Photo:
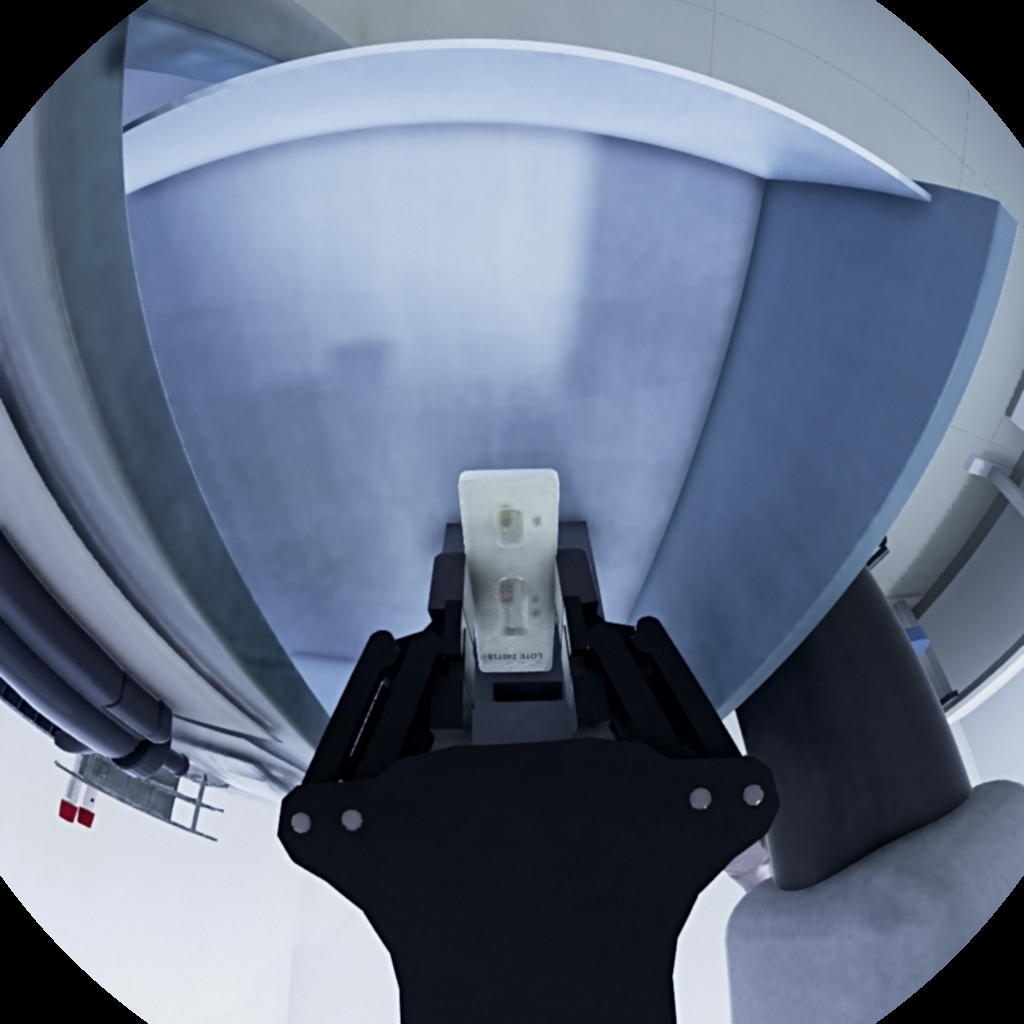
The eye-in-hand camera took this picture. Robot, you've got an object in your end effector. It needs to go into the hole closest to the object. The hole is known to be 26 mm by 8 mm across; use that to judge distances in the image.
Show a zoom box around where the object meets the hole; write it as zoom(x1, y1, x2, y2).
zoom(350, 340, 750, 740)
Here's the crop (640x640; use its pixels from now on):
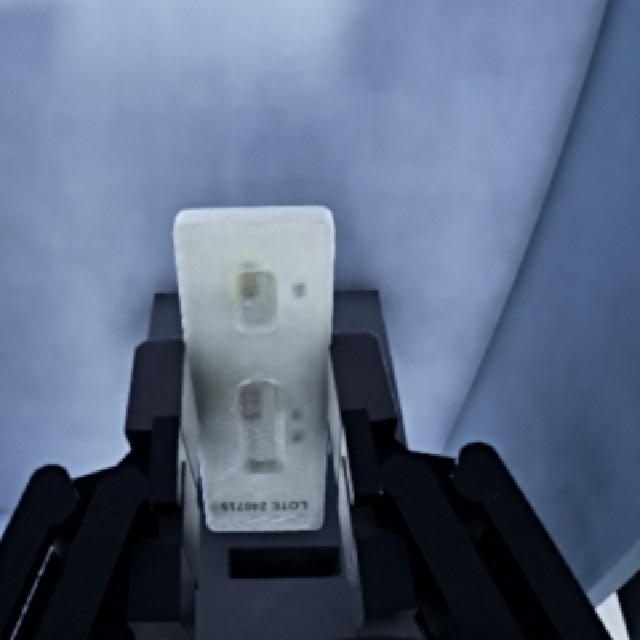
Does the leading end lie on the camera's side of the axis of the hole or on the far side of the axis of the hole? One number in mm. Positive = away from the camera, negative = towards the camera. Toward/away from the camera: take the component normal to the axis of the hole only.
-1.4
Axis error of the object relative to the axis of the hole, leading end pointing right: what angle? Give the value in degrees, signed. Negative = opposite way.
1
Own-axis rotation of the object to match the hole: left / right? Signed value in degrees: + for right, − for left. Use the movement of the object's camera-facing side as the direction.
0
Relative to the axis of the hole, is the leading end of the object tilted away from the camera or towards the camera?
Towards
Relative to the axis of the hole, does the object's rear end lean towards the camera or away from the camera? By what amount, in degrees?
10° away
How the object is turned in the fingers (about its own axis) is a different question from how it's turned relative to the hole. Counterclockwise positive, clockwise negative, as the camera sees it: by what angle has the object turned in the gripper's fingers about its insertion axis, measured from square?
-2°
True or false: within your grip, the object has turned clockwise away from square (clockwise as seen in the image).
True
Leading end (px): [265, 522]
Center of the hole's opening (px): [284, 562]
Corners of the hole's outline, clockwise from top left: [227, 547], [339, 545], [341, 576], [227, 578]
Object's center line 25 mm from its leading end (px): [261, 434]
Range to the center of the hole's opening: 16.4 cm
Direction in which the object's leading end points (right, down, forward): [0.03, 0.86, 0.51]
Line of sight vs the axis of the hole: 25°
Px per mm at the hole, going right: 4.4
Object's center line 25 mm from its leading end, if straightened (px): [264, 454]
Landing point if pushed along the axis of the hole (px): [265, 567]
